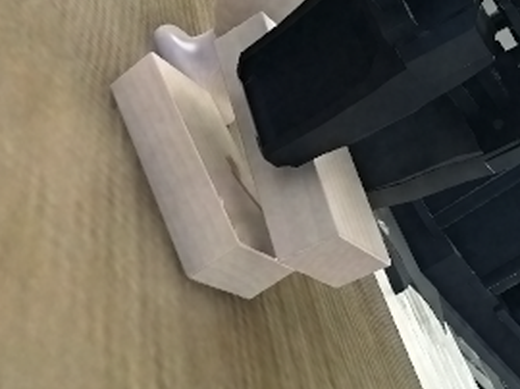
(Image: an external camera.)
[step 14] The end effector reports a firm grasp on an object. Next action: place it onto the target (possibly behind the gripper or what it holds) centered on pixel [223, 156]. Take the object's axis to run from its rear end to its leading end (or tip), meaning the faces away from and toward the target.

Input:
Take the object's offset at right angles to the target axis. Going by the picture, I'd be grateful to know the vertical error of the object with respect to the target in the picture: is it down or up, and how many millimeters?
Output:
Down, 8 mm
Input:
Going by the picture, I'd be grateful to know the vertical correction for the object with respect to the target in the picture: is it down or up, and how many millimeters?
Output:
Up, 8 mm
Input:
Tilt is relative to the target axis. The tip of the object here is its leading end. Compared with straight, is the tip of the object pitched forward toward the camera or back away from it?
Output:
The tip is pitched back away from the camera.
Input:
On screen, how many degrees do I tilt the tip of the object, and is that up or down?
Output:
7°, down
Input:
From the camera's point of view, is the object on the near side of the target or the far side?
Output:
The near side.
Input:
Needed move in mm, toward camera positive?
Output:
-5 mm
